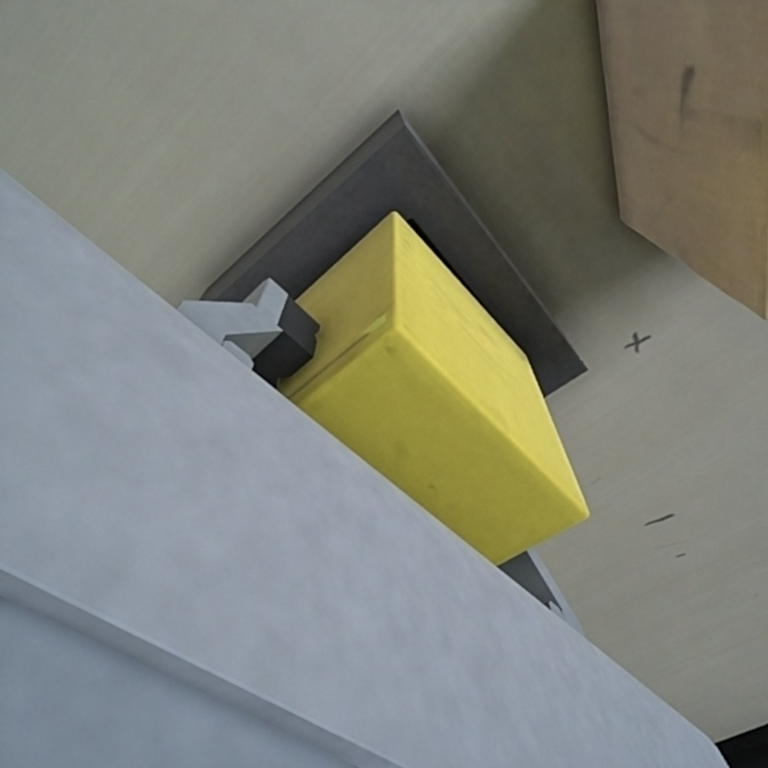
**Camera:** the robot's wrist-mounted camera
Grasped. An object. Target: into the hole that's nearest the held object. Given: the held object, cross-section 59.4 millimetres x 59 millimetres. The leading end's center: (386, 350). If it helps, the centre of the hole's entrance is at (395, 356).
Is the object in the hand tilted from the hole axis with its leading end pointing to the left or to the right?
right

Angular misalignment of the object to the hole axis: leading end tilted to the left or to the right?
right

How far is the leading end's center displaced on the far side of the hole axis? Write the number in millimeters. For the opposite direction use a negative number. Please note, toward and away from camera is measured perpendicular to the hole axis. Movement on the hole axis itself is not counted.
-5.4

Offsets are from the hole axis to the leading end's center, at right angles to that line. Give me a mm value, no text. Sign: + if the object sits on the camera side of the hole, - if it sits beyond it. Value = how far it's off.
5.4

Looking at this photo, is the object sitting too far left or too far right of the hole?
It's sitting too far left.

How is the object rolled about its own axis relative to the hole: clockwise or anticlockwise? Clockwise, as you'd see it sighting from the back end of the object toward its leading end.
anticlockwise

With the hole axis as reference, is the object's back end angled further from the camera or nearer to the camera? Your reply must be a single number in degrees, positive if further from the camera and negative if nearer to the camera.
1.5
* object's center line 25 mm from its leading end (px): (386, 399)
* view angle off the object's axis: 30.3 deg
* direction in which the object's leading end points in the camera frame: [0.01, -0.56, 0.83]
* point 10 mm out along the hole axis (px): (397, 372)
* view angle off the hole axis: 29.4 deg
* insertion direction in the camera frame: [-0.02, -0.53, 0.85]

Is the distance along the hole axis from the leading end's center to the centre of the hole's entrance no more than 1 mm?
no
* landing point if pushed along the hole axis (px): (386, 341)
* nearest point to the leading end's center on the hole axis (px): (396, 365)
